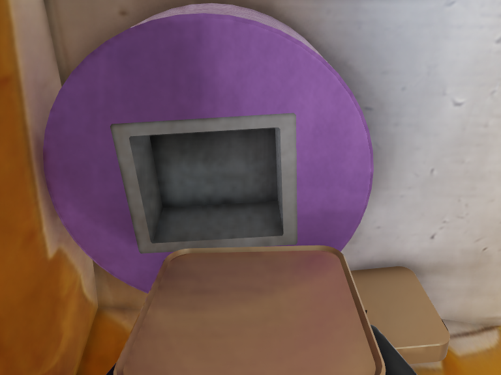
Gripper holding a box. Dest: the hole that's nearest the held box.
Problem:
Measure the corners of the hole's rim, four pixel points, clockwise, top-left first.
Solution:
(127, 136), (281, 127), (283, 235), (151, 243)
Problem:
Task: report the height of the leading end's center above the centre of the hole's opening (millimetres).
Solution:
34 mm
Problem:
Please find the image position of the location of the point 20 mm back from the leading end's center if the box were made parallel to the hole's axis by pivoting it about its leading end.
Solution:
(259, 370)
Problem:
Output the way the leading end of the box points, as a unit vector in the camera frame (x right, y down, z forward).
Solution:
[0.03, -0.35, 0.94]
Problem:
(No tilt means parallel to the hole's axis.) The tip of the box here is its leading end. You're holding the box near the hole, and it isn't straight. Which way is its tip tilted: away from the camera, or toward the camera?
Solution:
away
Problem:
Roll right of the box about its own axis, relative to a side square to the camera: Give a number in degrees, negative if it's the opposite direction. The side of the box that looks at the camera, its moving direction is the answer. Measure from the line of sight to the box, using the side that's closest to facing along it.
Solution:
-4
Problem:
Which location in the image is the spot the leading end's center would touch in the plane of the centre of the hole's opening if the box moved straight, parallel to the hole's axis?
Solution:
(253, 237)
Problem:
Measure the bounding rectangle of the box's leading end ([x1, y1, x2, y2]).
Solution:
[175, 243, 333, 363]
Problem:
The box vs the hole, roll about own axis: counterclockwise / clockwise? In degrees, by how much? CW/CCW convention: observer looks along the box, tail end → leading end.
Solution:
0°
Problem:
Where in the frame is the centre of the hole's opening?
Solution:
(211, 189)
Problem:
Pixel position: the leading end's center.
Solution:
(256, 307)
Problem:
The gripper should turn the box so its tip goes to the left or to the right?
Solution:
So the tip goes to the left.
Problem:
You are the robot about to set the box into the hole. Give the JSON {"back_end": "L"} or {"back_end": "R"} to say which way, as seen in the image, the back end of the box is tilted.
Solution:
{"back_end": "L"}
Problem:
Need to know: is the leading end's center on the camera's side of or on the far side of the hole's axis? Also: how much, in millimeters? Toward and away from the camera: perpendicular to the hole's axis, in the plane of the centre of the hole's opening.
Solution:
Far side, 19 mm
